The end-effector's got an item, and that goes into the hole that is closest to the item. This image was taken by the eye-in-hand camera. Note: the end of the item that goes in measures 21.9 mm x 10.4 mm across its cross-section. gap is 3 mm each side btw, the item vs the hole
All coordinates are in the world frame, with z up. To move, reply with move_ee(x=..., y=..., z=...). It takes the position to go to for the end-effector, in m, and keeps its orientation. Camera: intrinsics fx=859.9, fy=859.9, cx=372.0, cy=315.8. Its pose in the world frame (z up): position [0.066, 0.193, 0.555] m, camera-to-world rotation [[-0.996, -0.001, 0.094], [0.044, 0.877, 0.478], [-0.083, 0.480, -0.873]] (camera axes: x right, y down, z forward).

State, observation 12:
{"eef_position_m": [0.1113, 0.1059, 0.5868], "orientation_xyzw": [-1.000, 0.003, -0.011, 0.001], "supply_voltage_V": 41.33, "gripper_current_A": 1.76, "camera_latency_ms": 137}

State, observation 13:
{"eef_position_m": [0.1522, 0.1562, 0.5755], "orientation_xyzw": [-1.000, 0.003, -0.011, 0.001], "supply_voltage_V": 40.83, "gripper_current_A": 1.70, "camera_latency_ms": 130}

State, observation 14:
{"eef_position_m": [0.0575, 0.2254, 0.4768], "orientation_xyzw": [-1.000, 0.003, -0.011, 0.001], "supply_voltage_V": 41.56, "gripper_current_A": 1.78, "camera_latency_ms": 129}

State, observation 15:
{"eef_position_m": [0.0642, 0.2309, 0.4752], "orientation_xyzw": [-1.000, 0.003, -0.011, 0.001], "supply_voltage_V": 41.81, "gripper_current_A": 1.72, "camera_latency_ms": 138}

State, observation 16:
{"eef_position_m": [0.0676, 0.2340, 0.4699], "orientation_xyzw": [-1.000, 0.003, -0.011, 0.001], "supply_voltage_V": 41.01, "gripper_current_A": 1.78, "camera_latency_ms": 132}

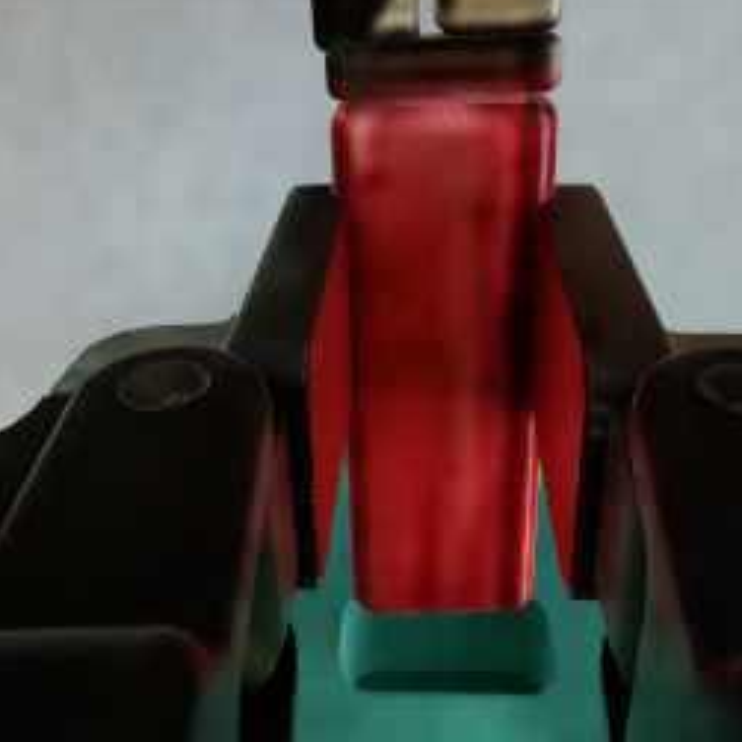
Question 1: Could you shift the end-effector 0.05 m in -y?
move_ee(x=0.0676, y=0.1840, z=0.4699)

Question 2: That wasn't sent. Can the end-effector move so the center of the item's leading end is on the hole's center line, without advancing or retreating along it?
move_ee(x=0.0674, y=0.2340, z=0.4674)
